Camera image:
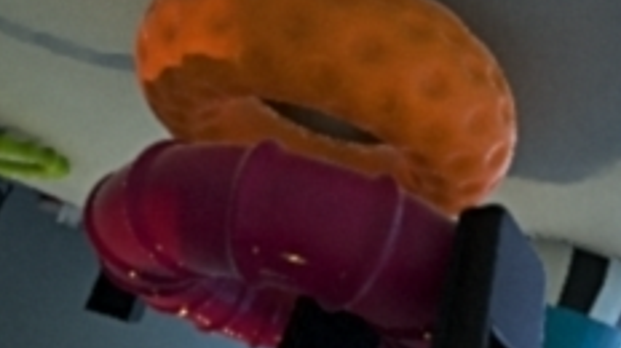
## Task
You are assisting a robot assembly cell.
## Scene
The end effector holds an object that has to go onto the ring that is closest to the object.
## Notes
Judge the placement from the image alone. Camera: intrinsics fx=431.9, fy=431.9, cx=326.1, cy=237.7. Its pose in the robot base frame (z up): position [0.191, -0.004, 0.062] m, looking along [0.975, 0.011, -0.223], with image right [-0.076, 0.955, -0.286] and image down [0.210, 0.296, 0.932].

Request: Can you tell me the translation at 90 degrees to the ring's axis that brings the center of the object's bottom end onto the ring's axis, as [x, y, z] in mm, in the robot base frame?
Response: [-8.5, -5.9, 0.0]
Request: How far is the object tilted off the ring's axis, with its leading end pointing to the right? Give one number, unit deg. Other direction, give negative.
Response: 0
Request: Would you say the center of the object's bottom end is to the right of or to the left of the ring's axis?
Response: right
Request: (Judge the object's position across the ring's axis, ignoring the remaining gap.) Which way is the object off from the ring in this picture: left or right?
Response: right
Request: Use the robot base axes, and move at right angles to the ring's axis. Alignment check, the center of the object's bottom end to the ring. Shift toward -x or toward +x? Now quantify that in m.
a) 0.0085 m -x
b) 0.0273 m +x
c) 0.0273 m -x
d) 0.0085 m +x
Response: a
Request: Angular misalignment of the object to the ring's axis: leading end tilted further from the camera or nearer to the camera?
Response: further
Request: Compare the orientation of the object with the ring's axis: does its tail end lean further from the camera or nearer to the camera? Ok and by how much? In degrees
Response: nearer, 12°
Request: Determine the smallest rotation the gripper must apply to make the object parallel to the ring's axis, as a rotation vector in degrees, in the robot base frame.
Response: [1, 12, 0]
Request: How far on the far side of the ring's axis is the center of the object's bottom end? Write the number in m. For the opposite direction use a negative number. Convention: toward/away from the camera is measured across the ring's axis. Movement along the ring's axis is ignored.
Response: 0.0082
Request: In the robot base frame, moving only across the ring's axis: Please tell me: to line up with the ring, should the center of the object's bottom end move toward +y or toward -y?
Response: -y
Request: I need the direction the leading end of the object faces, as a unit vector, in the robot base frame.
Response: [0.20, -0.01, -0.98]
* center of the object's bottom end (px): (311, 242)
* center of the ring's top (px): (307, 171)
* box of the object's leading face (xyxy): [154, 134, 481, 303]
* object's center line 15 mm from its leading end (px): (294, 297)
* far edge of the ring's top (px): (298, 211)
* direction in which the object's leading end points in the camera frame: [0.25, -0.87, 0.42]
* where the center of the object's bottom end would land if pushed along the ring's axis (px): (328, 189)
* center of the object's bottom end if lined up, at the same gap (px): (289, 227)
